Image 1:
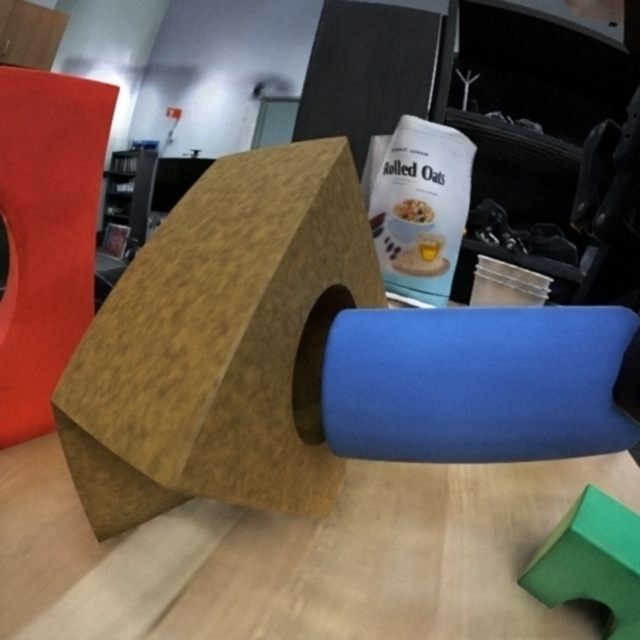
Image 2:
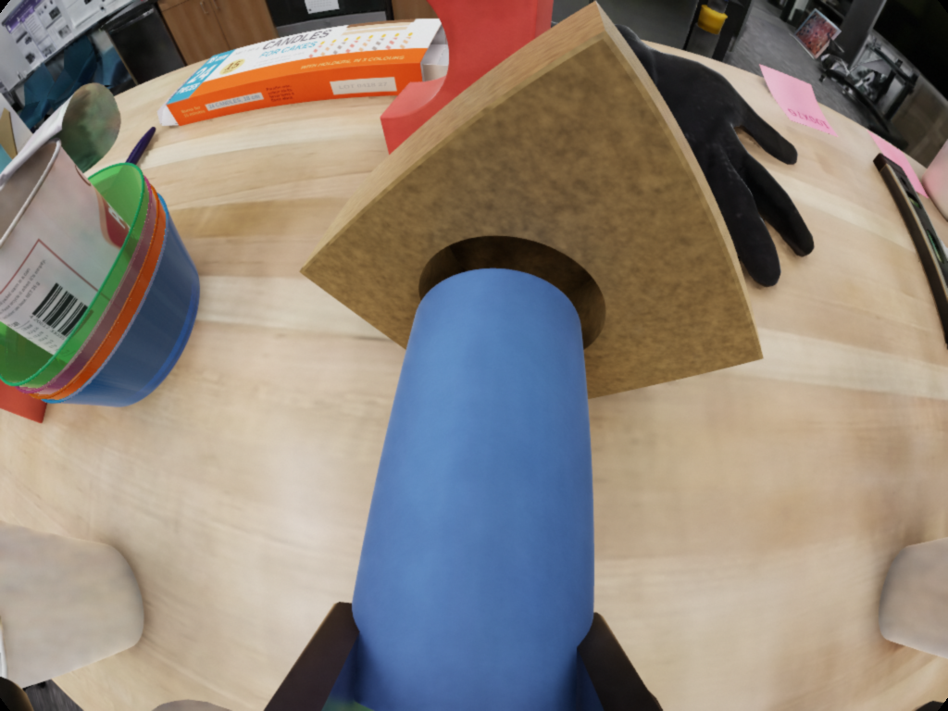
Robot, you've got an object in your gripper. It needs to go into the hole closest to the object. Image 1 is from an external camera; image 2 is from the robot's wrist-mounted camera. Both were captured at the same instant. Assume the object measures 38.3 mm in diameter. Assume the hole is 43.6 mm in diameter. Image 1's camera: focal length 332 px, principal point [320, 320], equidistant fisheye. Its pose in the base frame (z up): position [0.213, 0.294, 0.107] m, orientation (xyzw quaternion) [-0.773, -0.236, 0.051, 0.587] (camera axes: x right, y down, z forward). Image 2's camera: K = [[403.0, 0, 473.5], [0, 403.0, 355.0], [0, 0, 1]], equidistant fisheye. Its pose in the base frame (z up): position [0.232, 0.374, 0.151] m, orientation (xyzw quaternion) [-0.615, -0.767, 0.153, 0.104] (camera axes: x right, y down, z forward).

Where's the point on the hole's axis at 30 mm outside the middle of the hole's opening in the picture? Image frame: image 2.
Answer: [482, 430]

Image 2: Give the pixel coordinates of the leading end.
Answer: [497, 330]

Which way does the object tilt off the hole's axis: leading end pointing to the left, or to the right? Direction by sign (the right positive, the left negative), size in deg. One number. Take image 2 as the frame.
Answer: -7

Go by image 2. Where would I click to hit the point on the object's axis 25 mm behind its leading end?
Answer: [489, 426]

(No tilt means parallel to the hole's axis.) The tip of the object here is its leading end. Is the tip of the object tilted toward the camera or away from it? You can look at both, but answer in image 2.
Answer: away

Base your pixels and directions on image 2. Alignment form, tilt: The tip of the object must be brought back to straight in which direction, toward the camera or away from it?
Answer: The tip must be brought back 6° toward the camera.

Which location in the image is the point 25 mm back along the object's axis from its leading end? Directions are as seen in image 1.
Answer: [440, 385]

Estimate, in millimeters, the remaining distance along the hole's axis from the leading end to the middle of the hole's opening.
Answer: 3.8 mm

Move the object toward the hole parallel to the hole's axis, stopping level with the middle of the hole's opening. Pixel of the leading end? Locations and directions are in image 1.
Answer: [329, 381]

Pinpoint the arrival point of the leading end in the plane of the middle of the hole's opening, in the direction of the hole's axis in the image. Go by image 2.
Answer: [500, 317]

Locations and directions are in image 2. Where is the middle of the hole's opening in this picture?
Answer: [510, 310]

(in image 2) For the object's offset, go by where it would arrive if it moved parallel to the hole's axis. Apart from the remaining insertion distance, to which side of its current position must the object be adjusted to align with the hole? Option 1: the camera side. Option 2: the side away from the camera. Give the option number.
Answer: 1

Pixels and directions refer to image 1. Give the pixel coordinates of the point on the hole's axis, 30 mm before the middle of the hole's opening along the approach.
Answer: [446, 384]

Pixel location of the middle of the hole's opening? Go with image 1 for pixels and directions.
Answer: [332, 366]

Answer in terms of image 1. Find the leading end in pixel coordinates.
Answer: [342, 383]
